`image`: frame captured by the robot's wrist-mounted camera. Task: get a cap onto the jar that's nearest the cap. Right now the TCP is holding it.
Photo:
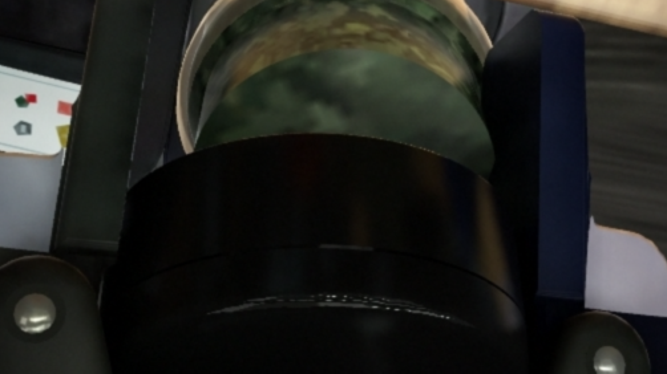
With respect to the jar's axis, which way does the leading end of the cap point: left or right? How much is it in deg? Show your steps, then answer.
Leading end at (314, 243)
10 mm back along its center line: (313, 316)
If it were straight, that would be at (314, 294)
The difference has a component of 1.1 px left
At about 8.46 px/mm, that's 1.1 / 8.46 = 0.1 mm
Its tail end leans asin(0.1 / 10) = 1° that way, so its leading end points right
=> Right, 1°
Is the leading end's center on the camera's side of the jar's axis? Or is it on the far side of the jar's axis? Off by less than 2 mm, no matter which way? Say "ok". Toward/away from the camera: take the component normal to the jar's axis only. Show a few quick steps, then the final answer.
Leading end at (314, 243), jar at (344, 186)
Gap along the axis ≈ 11.7 mm
Pushed straight on, it lands at (314, 190)
Its miss has a component of 3.7 px away from the camera
Scale that way ≈ 6.12 px/mm
Offset = 3.7 / 6.12 = 0.6 mm
=> ok
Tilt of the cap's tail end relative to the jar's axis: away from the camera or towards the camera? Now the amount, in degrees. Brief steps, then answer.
If it were straight, the cap would be seen about 37° from end-on
It's seen about 62° from end-on
Its tail end leans 62 - 37 = 25° away from the camera, so its leading end points towards the camera
=> Away, 25°
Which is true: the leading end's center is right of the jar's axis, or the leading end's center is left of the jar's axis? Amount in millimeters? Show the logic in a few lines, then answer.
Leading end at (314, 243), jar at (344, 186)
Gap along the axis ≈ 11.7 mm
Pushed straight on, it lands at (314, 190)
Its miss has a component of 30.1 px left
Scale that way ≈ 7.4 px/mm
Offset = 30.1 / 7.4 = 4.1 mm
=> Left, 4.1 mm
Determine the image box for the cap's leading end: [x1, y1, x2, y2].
[111, 130, 511, 323]
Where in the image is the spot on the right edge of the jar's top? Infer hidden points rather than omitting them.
(497, 182)
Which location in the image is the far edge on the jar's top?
(345, 304)
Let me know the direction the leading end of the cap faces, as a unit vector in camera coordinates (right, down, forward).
[-0.03, -0.83, 0.56]
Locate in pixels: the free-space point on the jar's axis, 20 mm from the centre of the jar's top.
(348, 280)
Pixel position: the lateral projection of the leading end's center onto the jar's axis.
(346, 238)
